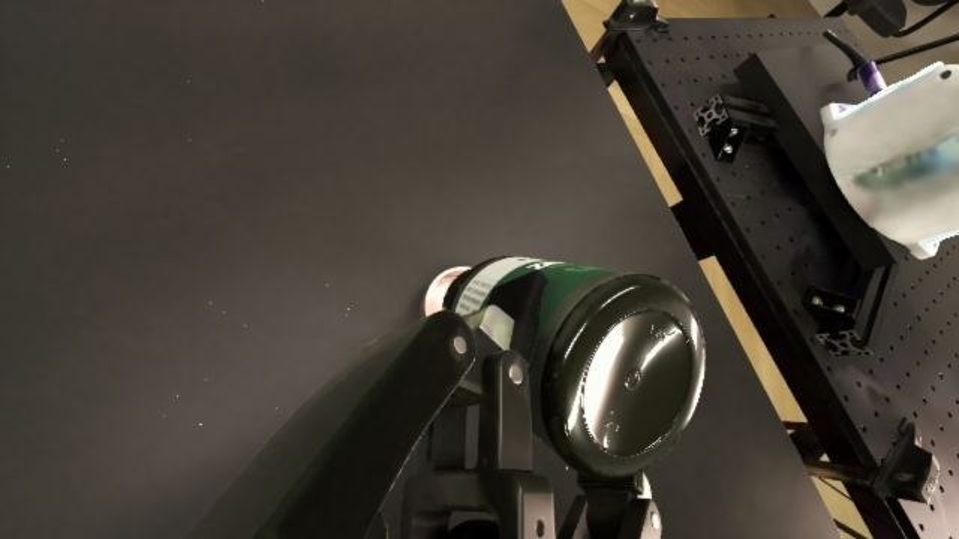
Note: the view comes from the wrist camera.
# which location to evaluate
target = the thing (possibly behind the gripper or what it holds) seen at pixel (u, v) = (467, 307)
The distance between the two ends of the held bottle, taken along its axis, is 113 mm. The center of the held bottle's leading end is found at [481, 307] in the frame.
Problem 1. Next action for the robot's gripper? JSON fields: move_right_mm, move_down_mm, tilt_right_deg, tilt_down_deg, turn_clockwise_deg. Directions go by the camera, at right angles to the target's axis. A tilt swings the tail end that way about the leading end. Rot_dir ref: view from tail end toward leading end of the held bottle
{"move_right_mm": -2.4, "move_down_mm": -4.2, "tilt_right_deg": -6, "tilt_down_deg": -24, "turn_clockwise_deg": 0}
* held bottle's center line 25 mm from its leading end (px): [501, 317]
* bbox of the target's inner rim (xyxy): [428, 269, 503, 347]
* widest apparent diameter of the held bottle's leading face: 83 px
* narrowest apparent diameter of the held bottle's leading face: 73 px
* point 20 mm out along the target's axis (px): [478, 299]
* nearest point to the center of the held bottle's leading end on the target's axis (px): [477, 299]
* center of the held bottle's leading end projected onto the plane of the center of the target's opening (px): [470, 314]
